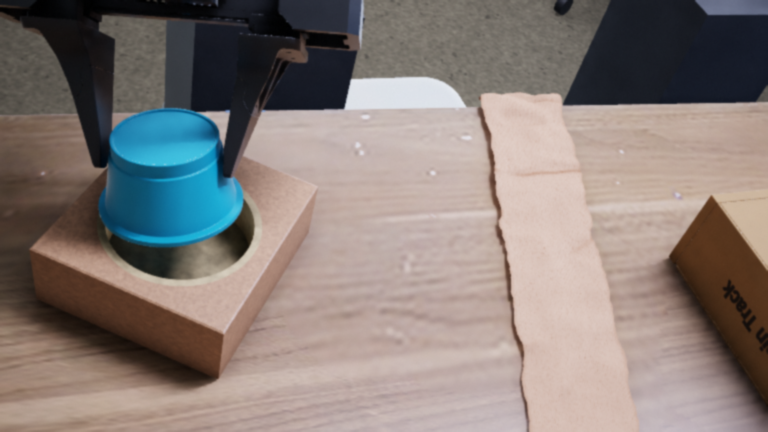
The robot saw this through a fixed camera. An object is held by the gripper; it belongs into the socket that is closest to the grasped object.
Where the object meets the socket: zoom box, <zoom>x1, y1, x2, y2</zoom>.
<zoom>40, 50, 340, 350</zoom>
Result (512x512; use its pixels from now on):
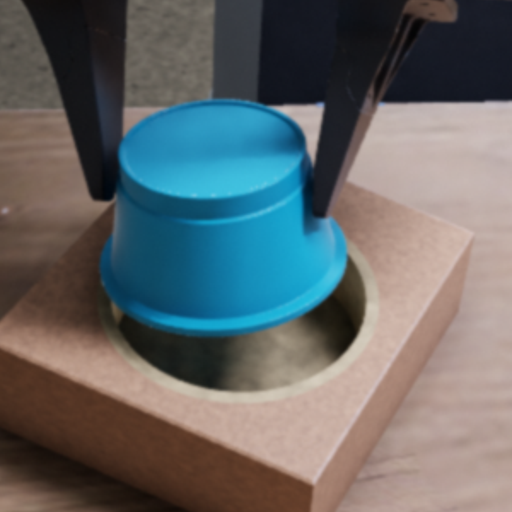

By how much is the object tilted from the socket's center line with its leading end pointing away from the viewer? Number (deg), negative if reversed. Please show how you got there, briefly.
If it were straight, the object would be seen about 43° from end-on
It's seen about 53° from end-on
Its top leans 53 - 43 = 10° away from the viewer, so its leading end points toward the viewer
=> -10

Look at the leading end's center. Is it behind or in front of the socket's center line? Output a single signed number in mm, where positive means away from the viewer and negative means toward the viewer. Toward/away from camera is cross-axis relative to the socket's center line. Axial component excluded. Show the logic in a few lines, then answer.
Leading end at (225, 260), socket at (241, 294)
Gap along the axis ≈ 8.0 mm
Pushed straight in, it lands at (225, 277)
Its miss has a component of 16.6 px away from the viewer
Scale that way ≈ 2.33 px/mm
Offset = 16.6 / 2.33 = 7.1 mm
=> 7.1

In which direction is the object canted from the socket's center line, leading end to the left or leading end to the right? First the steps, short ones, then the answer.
Leading end at (225, 260)
30 mm back along its center line: (217, 181)
If it were straight, that would be at (228, 191)
The difference has a component of 11.9 px to the left
At about 3.42 px/mm, that's 11.9 / 3.42 = 3.5 mm
Its top leans asin(3.5 / 30) = 7° that way, so its leading end points to the right
=> Right

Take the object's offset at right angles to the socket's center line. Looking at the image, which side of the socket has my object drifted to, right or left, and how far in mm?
Left, 5.3 mm

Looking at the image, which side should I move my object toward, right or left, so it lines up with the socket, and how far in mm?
Right, 5.3 mm

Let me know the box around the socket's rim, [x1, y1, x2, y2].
[111, 206, 365, 392]

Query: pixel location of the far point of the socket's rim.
(245, 207)

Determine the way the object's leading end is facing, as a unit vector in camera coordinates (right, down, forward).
[-0.07, 0.79, 0.61]

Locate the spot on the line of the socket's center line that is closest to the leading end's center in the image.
(242, 277)
